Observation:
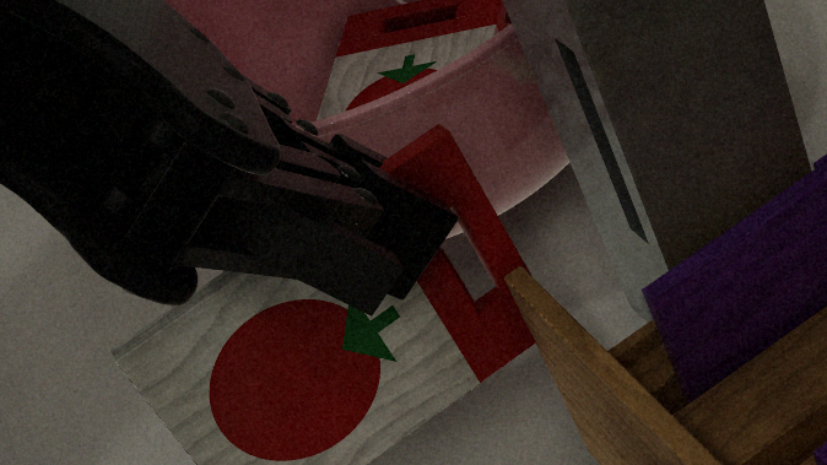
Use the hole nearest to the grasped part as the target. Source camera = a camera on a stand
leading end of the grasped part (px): [502, 227]
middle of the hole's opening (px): [603, 145]
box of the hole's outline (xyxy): [554, 37, 649, 244]
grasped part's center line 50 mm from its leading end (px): [279, 385]
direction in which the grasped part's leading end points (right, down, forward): [0.81, -0.57, 0.12]
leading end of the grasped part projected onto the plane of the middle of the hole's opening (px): [615, 150]

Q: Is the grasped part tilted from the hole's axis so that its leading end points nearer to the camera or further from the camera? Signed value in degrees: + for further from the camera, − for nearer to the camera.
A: -1

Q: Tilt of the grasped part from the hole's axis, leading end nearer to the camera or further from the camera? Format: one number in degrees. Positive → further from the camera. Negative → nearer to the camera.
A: -1

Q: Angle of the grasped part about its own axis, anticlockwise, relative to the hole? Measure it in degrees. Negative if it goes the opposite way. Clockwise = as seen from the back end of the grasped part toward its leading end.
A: 9

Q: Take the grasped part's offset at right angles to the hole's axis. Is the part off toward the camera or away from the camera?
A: toward the camera

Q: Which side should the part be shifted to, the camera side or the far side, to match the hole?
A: The far side, 4.5 mm.

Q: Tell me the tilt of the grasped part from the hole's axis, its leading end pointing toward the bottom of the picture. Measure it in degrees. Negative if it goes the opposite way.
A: -1
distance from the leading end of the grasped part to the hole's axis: 4.9 mm
